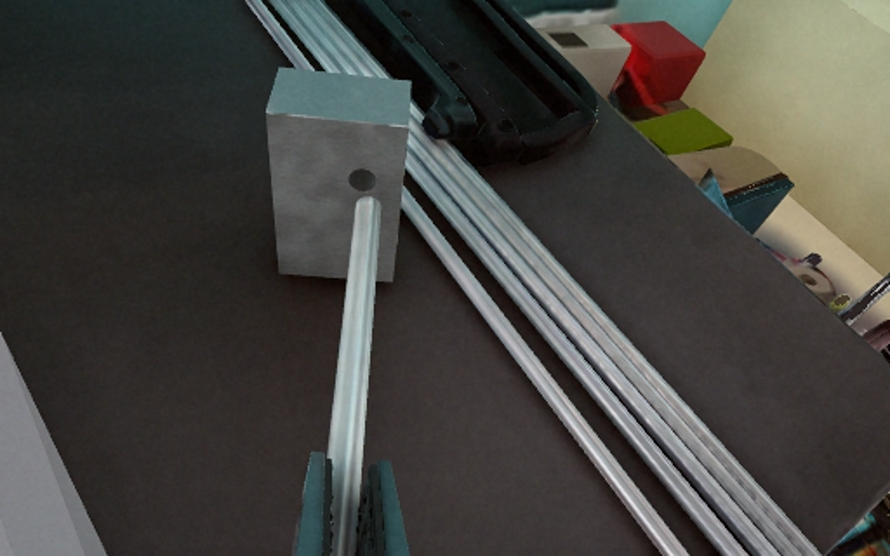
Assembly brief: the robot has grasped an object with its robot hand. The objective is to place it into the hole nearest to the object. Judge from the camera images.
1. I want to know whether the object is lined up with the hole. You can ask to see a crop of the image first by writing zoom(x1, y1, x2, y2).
zoom(280, 90, 460, 270)
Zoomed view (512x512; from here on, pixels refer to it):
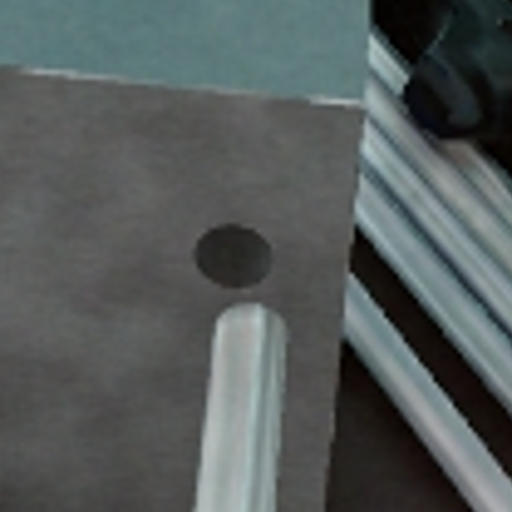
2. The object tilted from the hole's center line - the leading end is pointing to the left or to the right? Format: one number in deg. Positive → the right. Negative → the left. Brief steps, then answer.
Leading end at (251, 331)
30 mm back along its center line: (238, 463)
If it were straight, that would be at (237, 466)
The difference has a component of 1.2 px to the right
At about 6.77 px/mm, that's 1.2 / 6.77 = 0.2 mm
Its tail end leans asin(0.2 / 30) = 0° that way
So: 0
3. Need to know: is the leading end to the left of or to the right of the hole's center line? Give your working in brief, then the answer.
Leading end at (251, 331), hole at (233, 257)
Gap along the axis ≈ 17.1 mm
Pushed straight in, it lands at (258, 262)
Its miss has a component of 24.7 px to the right
Scale that way ≈ 6.09 px/mm
Offset = 24.7 / 6.09 = 4.1 mm
So: right
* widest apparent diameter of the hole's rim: 80 px
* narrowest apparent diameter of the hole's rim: 62 px
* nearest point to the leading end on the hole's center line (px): (225, 326)
